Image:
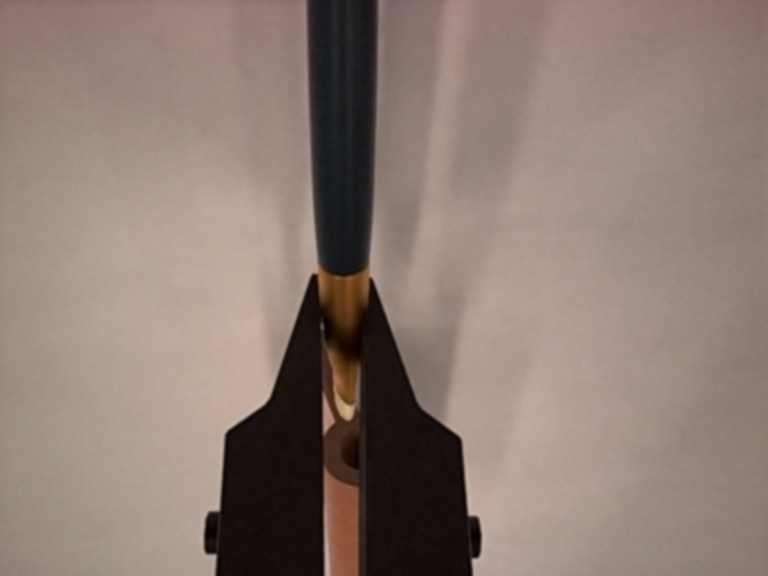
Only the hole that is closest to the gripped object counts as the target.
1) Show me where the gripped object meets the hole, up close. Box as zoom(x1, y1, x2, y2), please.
zoom(270, 310, 460, 500)
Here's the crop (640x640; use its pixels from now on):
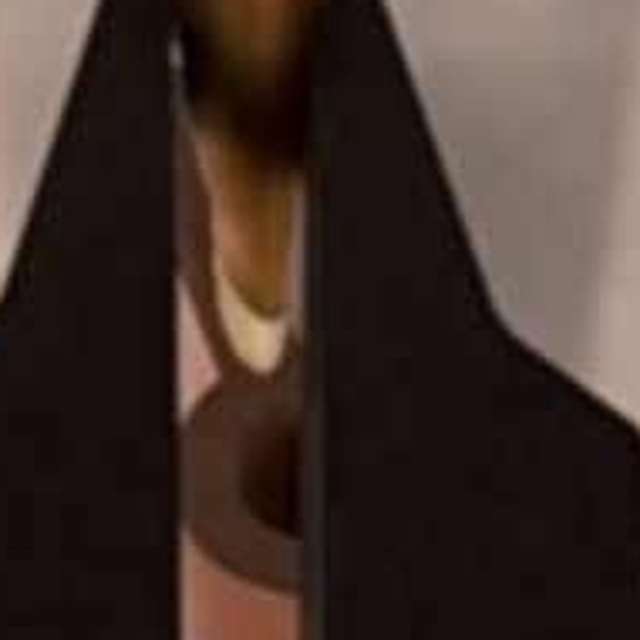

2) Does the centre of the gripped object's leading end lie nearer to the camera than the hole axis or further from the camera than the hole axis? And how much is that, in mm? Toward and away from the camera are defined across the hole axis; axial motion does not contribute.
further, 4.2 mm

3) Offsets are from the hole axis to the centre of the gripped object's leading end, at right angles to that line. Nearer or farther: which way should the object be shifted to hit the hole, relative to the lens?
Nearer

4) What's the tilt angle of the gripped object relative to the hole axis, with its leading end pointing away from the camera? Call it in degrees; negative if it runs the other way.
1

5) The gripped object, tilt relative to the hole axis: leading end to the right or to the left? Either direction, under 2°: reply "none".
none

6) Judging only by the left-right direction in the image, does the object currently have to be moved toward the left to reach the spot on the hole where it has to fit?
No

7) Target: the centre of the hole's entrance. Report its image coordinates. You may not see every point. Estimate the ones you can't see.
[311, 468]

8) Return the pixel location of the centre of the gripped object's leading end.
[250, 351]

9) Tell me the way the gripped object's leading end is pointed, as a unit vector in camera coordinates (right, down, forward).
[-0.03, 0.61, 0.79]

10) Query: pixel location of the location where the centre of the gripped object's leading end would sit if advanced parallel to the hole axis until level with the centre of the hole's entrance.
[252, 402]

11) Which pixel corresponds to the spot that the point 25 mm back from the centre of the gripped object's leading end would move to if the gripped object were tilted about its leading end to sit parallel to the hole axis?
[239, 74]

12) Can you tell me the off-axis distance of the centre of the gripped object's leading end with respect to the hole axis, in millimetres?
5.2 mm
